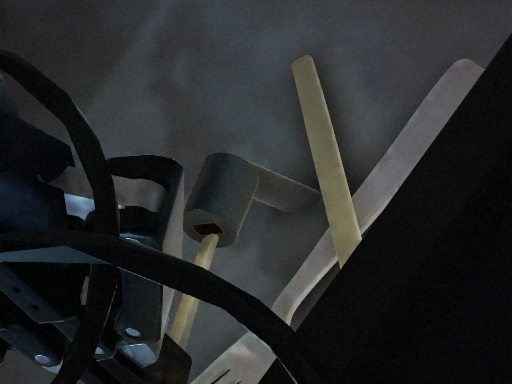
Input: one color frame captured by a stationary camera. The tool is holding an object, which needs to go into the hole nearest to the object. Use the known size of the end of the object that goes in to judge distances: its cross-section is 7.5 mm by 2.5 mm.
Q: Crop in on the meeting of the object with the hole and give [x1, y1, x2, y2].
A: [160, 210, 260, 310]
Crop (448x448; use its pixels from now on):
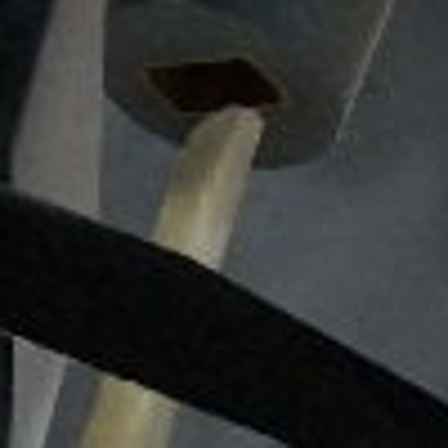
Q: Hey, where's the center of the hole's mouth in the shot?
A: (213, 86)
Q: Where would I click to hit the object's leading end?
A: (229, 118)
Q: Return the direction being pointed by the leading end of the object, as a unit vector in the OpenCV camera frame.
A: [0.25, -0.76, 0.61]
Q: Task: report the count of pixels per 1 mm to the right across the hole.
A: 12.9
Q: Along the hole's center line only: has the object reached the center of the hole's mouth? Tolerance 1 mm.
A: no
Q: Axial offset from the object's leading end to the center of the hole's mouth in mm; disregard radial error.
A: 4 mm
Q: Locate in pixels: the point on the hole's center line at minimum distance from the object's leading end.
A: (198, 122)
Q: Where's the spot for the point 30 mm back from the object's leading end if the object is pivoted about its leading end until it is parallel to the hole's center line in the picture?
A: (100, 430)
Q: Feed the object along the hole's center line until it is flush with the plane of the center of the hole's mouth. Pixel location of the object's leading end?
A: (244, 82)
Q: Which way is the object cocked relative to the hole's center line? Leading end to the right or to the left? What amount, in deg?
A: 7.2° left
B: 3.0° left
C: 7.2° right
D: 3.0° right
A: B
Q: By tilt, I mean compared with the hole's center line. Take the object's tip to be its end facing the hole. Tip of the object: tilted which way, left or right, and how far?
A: 3.0° to the left
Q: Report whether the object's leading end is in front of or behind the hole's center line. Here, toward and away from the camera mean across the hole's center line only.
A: in front
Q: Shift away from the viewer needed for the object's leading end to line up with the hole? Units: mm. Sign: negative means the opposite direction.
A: 2
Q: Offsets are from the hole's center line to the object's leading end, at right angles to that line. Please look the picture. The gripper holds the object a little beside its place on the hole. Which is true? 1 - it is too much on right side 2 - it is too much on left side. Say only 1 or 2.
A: 1
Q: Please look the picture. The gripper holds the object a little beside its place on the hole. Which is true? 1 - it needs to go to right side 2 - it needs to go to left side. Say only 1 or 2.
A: 2
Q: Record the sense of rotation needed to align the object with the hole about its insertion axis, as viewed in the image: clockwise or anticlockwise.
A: clockwise
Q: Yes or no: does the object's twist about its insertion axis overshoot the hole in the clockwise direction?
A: No
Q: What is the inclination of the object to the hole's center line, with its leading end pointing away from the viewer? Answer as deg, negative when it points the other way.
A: 2.9
